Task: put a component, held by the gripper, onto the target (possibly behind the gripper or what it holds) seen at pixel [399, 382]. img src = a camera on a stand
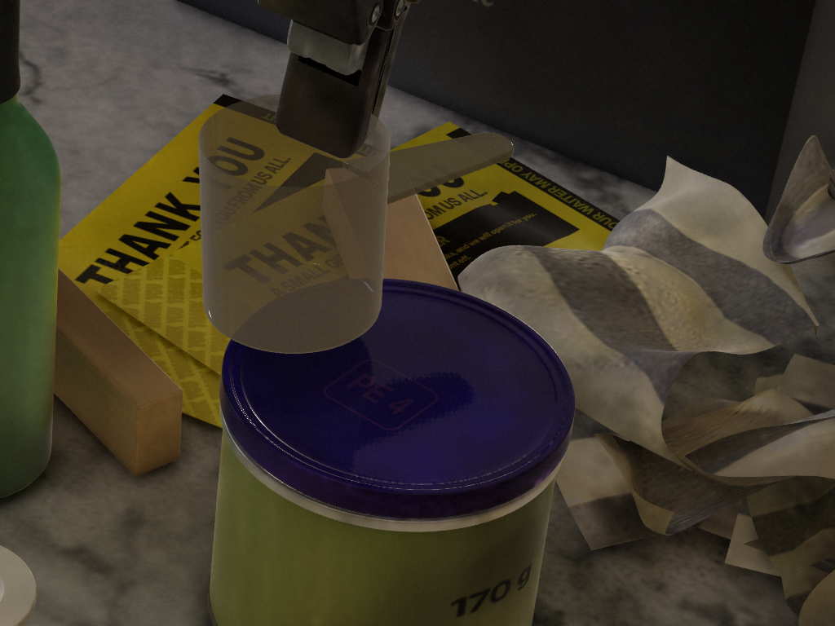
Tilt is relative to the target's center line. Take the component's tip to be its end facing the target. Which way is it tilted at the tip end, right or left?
right
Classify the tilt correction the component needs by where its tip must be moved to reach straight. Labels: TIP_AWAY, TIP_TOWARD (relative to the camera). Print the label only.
TIP_AWAY
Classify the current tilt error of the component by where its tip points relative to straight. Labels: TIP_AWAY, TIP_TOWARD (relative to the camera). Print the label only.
TIP_TOWARD
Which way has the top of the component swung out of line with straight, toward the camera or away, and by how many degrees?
Away from the camera, 3°
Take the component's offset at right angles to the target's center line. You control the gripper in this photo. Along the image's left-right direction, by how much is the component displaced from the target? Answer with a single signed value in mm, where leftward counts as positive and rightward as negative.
+28 mm
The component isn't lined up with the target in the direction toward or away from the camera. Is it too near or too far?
Too far
